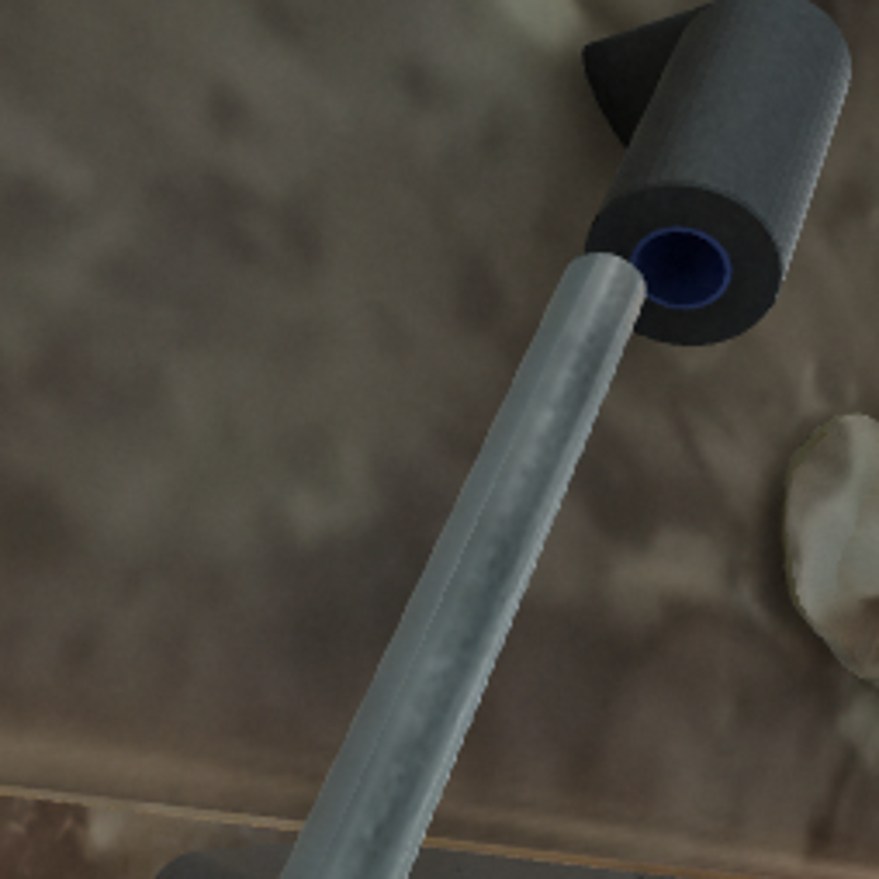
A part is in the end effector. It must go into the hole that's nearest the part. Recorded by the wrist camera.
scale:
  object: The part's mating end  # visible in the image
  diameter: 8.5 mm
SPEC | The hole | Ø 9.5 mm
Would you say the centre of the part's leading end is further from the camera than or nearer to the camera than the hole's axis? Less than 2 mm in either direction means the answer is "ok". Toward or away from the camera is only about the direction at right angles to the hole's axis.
nearer
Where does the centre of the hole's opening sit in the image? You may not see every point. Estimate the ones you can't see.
(679, 269)
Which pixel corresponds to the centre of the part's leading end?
(605, 282)
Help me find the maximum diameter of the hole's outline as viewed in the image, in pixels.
91
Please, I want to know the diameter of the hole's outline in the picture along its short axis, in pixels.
72
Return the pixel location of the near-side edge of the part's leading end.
(618, 250)
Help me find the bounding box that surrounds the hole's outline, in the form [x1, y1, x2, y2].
[635, 232, 725, 304]
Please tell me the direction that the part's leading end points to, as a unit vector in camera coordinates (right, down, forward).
[0.41, -0.72, 0.56]
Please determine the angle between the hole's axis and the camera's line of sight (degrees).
37
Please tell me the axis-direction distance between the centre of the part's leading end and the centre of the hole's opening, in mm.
12.5
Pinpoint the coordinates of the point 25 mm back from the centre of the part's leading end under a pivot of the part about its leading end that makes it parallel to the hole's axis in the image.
(533, 444)
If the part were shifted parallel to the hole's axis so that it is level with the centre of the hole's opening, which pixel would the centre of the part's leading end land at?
(637, 211)
